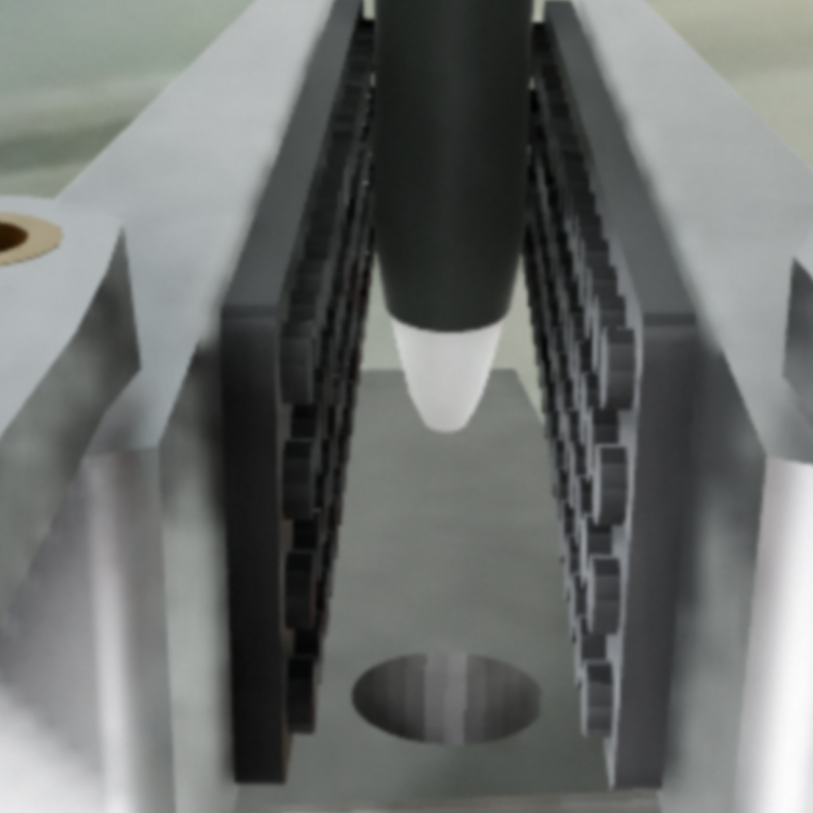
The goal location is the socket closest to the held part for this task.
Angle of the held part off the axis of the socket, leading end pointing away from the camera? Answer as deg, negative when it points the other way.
8.7
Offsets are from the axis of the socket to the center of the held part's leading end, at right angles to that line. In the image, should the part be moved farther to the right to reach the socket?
Yes
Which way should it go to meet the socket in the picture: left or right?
Right
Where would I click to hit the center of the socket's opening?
(448, 696)
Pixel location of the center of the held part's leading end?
(445, 423)
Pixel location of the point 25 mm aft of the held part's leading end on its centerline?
(451, 117)
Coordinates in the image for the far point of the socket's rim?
(449, 652)
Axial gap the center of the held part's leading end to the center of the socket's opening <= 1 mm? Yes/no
no
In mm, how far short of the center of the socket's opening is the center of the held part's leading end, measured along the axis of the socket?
25 mm
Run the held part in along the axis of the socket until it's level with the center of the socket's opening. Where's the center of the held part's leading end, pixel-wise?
(435, 706)
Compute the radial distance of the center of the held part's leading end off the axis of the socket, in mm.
2 mm
